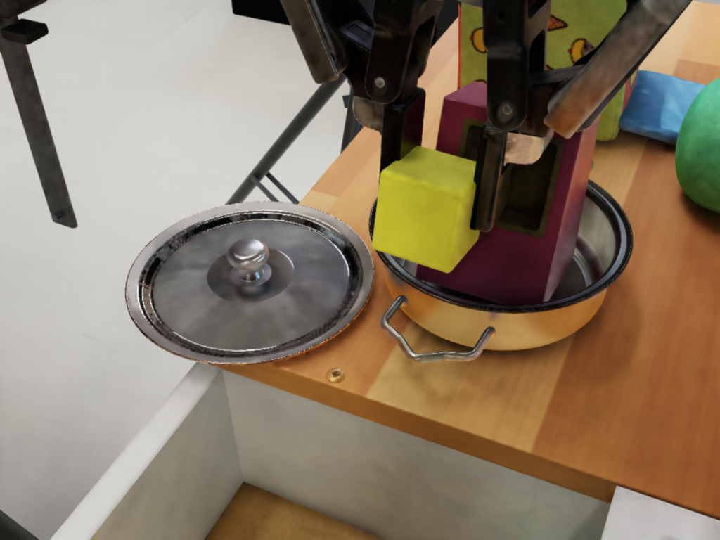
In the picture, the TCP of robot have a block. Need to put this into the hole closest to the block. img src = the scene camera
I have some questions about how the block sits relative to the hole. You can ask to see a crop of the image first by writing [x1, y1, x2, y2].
[320, 30, 620, 330]
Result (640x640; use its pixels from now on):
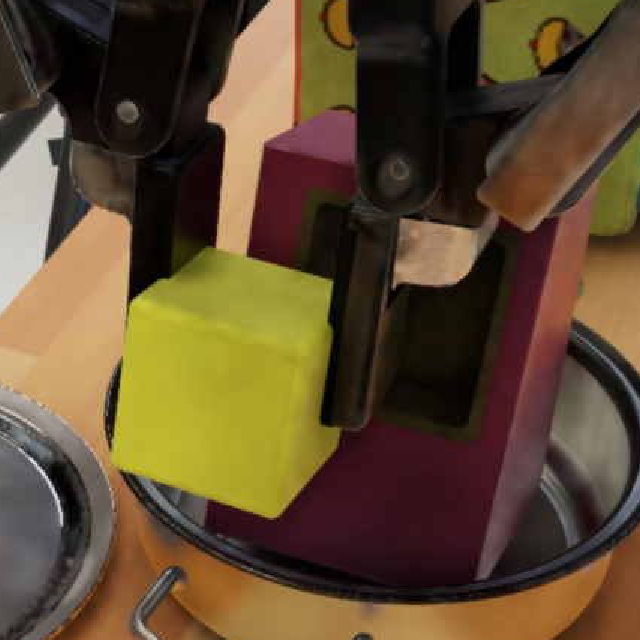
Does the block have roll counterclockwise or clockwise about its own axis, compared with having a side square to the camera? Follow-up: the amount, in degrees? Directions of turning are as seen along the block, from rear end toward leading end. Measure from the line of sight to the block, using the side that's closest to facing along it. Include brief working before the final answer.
Across its leading end, its midline runs from [190, 323] to [354, 371]
Square to the camera, that would run from [210, 283] to [332, 410]
So it's rolled about 33° counterclockwise
Final answer: counterclockwise, 33°
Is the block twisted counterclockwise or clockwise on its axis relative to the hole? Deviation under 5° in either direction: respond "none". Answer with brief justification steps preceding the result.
Across its leading end, its midline runs from [190, 323] to [354, 371]
Matched to the hole, that would run from [190, 325] to [354, 369]
So it's rolled about 1° clockwise
Final answer: none
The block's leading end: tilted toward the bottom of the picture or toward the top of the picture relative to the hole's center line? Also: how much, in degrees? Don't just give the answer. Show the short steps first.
Leading end at [271, 346]
20 mm back along its center line: [225, 390]
If it were straight, that would be at [228, 381]
The difference has a component of 10.0 px toward the bottom of the picture
At about 6.11 px/mm, that's 10.0 / 6.11 = 1.6 mm
Its rear end leans asin(1.6 / 20) = 5° that way, so its leading end points toward the top of the picture
Final answer: up, 5°
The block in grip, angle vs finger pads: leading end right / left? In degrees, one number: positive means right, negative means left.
2
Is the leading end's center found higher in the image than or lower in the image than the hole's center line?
lower
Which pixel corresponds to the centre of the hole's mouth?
[392, 316]
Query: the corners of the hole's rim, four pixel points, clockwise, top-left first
[317, 200], [508, 244], [466, 431], [286, 383]
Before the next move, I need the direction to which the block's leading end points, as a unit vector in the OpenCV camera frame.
[0.44, -0.42, 0.80]
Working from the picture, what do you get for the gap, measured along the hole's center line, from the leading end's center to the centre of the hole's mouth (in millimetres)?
9.1 mm
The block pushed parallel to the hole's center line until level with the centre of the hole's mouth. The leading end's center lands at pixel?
[288, 332]
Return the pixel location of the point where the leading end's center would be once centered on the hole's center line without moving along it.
[377, 331]
